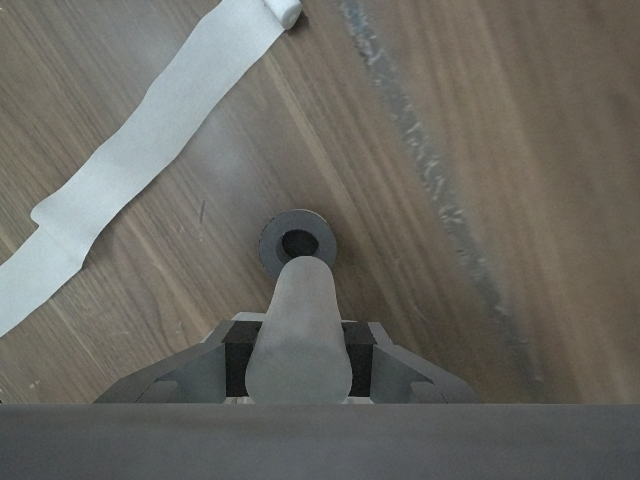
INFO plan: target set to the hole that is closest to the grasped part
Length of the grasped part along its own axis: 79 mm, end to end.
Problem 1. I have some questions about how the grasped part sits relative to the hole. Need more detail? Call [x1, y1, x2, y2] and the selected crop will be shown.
[180, 200, 440, 460]
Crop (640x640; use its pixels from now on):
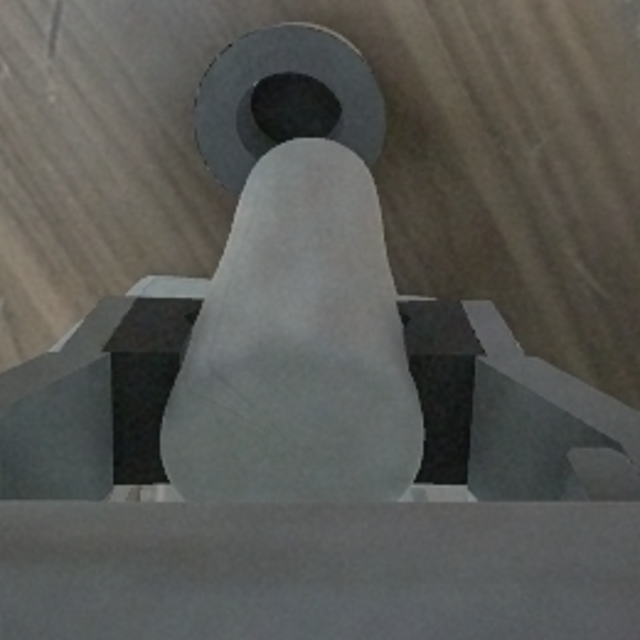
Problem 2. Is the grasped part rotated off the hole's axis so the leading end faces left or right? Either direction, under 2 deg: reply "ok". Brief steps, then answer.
Leading end at [311, 191]
50 mm back along its center line: [303, 307]
If it were straight, that would be at [299, 284]
The difference has a component of 2.9 px right
At about 6.12 px/mm, that's 2.9 / 6.12 = 0.5 mm
Its rear end leans asin(0.5 / 50) = 1° that way, so its leading end points left
So: ok
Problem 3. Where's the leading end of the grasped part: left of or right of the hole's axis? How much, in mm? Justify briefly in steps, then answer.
Leading end at [311, 191], hole at [289, 121]
Gap along the axis ≈ 33.7 mm
Pushed straight in, it lands at [315, 158]
Its miss has a component of 24.9 px right
Scale that way ≈ 3.31 px/mm
Offset = 24.9 / 3.31 = 7.5 mm
So: right, 7.5 mm
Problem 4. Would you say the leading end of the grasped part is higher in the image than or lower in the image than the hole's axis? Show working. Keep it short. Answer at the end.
Leading end at [311, 191], hole at [289, 121]
Gap along the axis ≈ 33.7 mm
Pushed straight in, it lands at [315, 158]
Its miss has a component of 36.5 px down in the image
Scale that way ≈ 3.23 px/mm
Offset = 36.5 / 3.23 = 11.3 mm
So: lower
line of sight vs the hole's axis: 11 deg
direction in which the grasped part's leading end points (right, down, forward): [-0.03, -0.23, 0.97]
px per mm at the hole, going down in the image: 3.3
